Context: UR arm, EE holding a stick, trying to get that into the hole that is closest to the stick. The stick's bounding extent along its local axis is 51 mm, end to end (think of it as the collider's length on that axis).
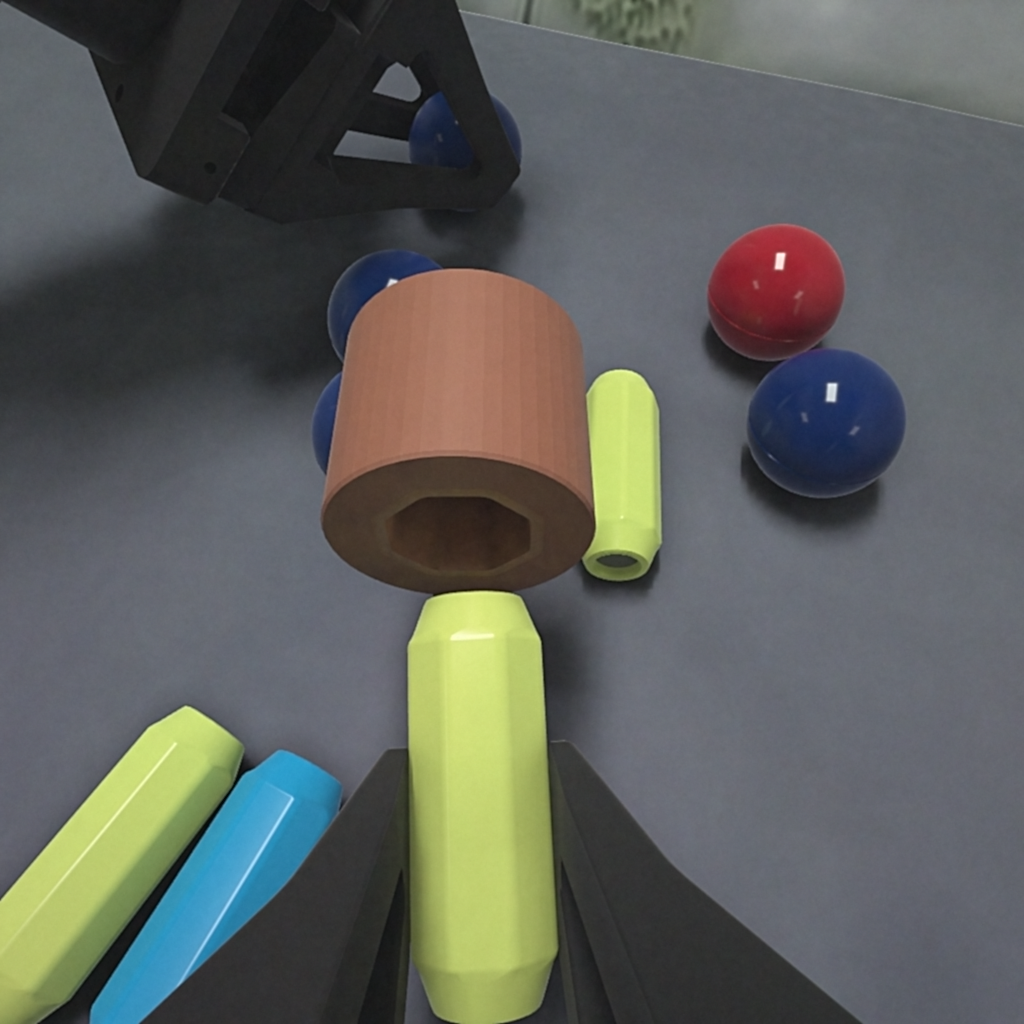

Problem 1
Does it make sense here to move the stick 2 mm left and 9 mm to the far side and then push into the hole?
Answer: Not yet. That move goes the wrong way. Swing the stick's back end 3.5° left and 17.0° to the near side, pivoting on its leading end. Move the stick 2 mm left and 9 mm to the near side. Then slide it straight in.
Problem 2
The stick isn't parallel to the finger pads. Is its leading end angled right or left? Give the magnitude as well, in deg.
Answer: Left, 0.5°
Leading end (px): [473, 598]
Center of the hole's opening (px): [459, 536]
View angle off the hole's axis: 59.1°
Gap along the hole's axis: 5 mm
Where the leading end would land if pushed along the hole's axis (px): [474, 567]
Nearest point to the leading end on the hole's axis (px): [458, 569]
